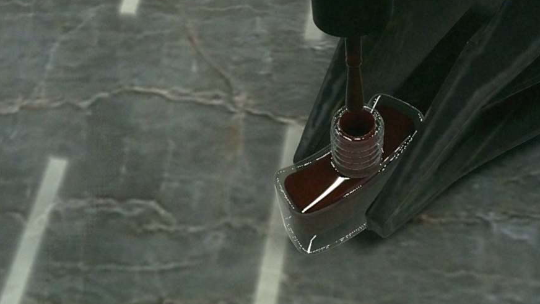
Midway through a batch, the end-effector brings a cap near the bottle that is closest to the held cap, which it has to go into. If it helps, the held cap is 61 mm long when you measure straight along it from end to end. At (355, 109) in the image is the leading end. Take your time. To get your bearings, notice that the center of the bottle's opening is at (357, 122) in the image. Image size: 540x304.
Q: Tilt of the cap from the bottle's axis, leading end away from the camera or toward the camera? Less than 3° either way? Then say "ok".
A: Toward
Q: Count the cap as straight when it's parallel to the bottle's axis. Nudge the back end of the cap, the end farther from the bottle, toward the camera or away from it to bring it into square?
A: Toward the camera
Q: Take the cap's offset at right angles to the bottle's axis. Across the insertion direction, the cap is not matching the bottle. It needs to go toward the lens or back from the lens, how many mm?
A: Toward the lens, 2 mm.
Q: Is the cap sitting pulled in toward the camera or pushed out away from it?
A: Pushed out away from the camera, 2 mm.
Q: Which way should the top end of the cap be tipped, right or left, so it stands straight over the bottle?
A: It should be tipped right.
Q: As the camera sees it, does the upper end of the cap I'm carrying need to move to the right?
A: Yes
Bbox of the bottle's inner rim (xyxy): [340, 108, 374, 136]
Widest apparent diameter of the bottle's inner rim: 34 px
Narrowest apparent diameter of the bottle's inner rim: 28 px
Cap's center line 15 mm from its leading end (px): (353, 55)
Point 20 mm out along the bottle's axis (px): (359, 65)
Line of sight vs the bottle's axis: 33°
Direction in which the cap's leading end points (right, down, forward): [0.16, 0.61, 0.77]
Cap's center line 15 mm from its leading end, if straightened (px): (356, 67)
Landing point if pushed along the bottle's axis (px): (354, 115)
